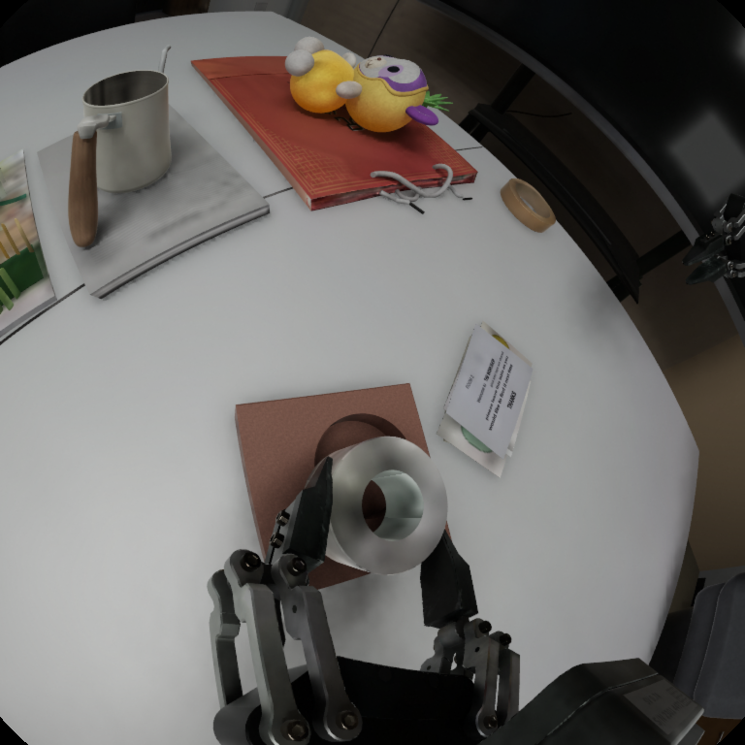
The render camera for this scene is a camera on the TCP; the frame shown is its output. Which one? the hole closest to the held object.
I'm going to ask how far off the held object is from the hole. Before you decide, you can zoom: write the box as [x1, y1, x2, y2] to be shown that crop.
[130, 360, 460, 690]
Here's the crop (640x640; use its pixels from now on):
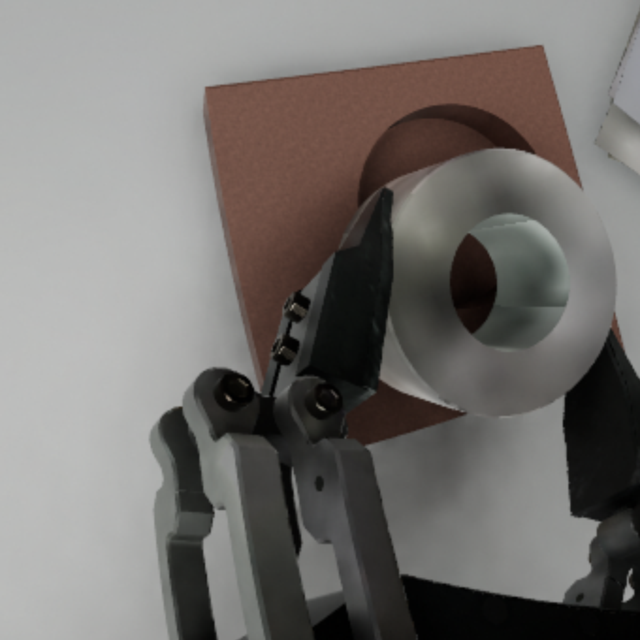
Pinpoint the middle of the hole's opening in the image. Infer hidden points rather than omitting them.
[460, 204]
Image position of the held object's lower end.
[445, 284]
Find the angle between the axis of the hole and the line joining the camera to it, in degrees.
23.0°
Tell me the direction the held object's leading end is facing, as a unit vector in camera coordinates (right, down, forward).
[-0.49, 0.33, 0.80]
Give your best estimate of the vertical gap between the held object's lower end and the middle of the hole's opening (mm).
24.2 mm
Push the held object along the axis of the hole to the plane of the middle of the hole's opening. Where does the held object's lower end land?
[417, 284]
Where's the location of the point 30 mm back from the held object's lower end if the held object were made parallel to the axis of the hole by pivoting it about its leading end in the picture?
[492, 282]
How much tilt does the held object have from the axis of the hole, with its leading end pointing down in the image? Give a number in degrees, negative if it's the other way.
-1.5
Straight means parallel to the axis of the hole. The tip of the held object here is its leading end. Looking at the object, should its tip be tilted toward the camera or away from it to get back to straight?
away
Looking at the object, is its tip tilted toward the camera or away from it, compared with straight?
toward
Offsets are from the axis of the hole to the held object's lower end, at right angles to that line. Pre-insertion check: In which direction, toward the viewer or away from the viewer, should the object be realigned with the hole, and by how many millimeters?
Away from the viewer, 18.9 mm
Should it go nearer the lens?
No
